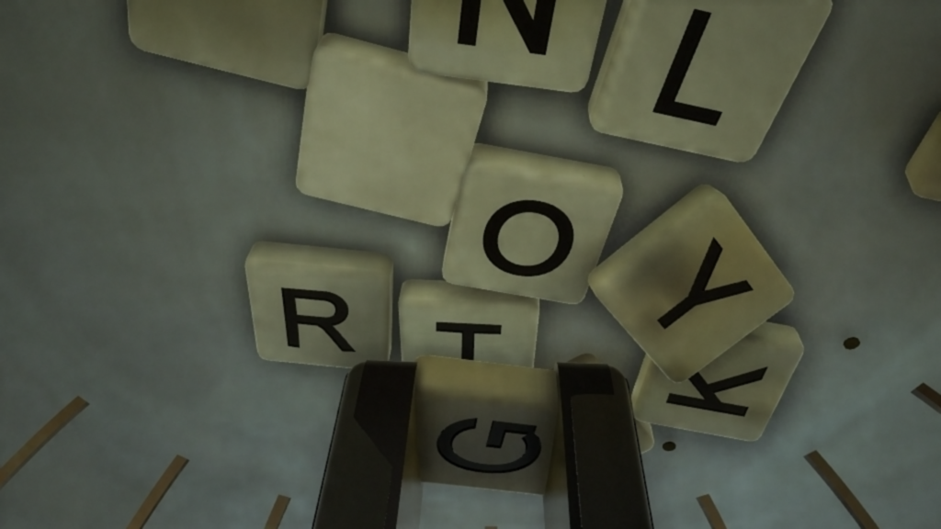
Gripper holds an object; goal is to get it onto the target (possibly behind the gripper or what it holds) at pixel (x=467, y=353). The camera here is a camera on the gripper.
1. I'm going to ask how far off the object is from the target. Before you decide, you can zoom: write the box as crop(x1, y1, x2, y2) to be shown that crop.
crop(340, 160, 680, 500)
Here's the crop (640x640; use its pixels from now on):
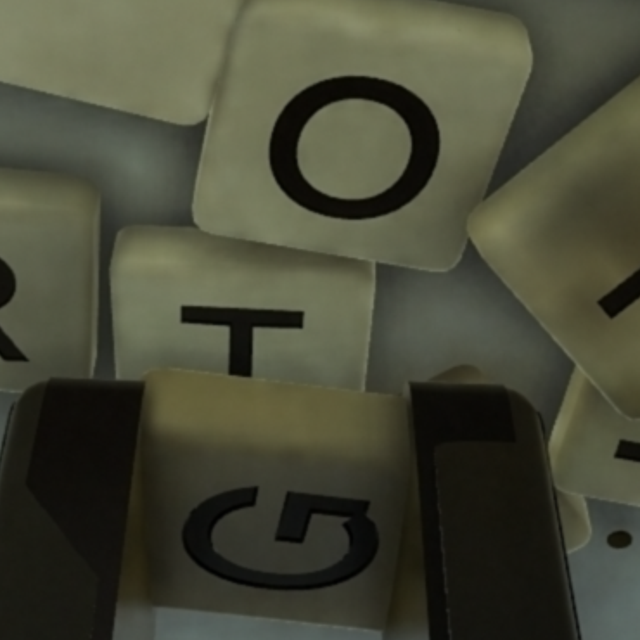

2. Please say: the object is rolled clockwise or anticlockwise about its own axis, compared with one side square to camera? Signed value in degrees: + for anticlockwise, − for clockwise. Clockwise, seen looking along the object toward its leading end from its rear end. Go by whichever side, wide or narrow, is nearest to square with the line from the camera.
-8

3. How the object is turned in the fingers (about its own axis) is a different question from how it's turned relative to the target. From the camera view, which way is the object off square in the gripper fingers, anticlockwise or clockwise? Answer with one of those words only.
clockwise

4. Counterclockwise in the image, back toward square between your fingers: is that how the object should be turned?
Yes

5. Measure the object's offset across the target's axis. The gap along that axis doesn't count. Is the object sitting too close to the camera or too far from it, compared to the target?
Too close

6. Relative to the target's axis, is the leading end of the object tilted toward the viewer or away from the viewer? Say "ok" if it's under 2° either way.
toward

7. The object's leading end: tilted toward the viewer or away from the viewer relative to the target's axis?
toward

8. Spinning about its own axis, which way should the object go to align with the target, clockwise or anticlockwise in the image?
It should go anticlockwise.

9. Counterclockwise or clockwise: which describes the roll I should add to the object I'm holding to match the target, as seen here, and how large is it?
Counterclockwise, 7°.
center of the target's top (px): [239, 364]
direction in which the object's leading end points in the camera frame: [0.04, -0.67, 0.74]
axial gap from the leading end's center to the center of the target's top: 15.3 mm
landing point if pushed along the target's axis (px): [285, 306]
